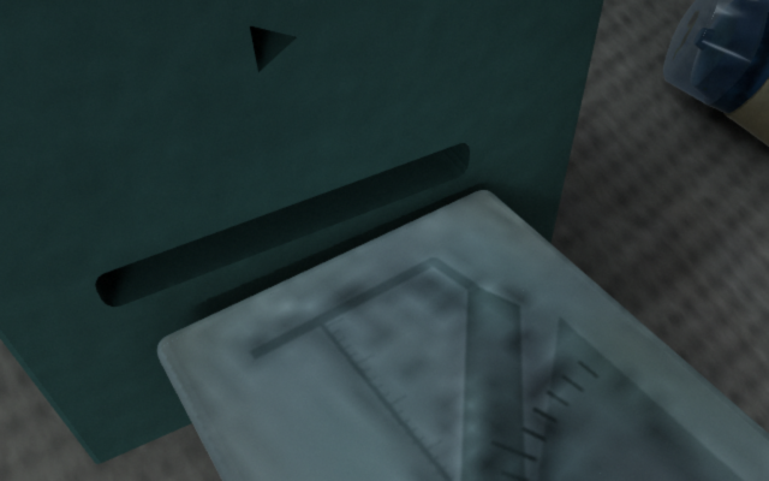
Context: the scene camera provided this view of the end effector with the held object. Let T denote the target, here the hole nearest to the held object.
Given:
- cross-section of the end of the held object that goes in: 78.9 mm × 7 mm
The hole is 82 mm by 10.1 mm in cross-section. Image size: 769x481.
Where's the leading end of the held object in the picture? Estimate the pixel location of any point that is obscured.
(335, 263)
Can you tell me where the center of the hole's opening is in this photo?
(298, 220)
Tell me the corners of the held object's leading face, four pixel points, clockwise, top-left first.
(151, 337), (484, 183), (482, 204), (160, 357)
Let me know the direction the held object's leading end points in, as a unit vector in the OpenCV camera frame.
[-0.53, -0.59, 0.61]
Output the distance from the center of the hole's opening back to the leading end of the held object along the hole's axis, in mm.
8
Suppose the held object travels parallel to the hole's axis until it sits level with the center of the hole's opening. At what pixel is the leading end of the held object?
(320, 238)
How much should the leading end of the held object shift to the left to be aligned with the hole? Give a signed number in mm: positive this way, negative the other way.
2
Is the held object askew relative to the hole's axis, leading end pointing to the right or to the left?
left
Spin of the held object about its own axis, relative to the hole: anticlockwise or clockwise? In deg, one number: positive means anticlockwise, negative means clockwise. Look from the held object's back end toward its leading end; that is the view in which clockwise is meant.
-1
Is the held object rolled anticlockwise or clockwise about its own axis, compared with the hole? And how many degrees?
1° clockwise
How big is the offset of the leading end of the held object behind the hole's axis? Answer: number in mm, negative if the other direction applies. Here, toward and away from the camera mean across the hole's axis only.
8
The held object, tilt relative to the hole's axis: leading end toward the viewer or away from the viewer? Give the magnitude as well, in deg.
1° away
